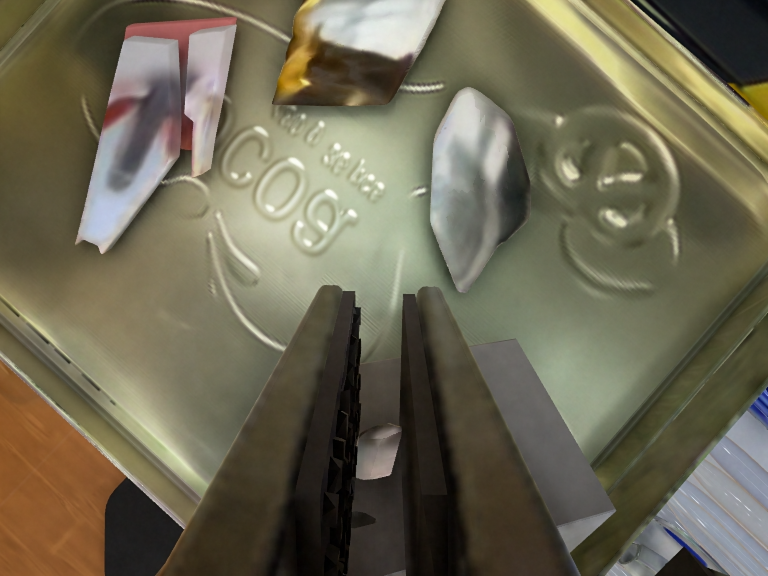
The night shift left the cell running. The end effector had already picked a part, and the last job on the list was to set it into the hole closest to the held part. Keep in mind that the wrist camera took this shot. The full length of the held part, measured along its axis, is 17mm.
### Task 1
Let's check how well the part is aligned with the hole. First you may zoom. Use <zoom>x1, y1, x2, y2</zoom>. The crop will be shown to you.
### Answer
<zoom>280, 410, 430, 560</zoom>
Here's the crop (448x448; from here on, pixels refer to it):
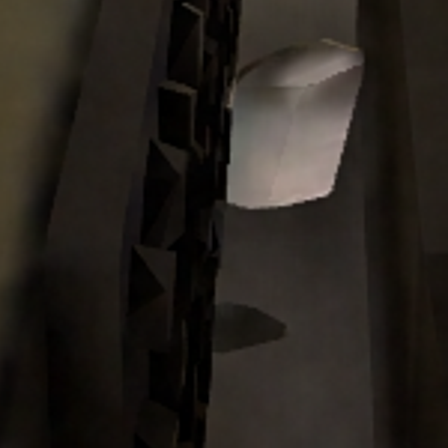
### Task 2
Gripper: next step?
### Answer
Move the part 0.7 mm left and 1.5 mm toward the camera. Then guide it straight in.
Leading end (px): (268, 198)
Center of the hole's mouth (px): (223, 327)
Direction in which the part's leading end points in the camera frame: [-0.14, 0.70, 0.70]
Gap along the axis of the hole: 16.3 mm
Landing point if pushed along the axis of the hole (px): (239, 307)
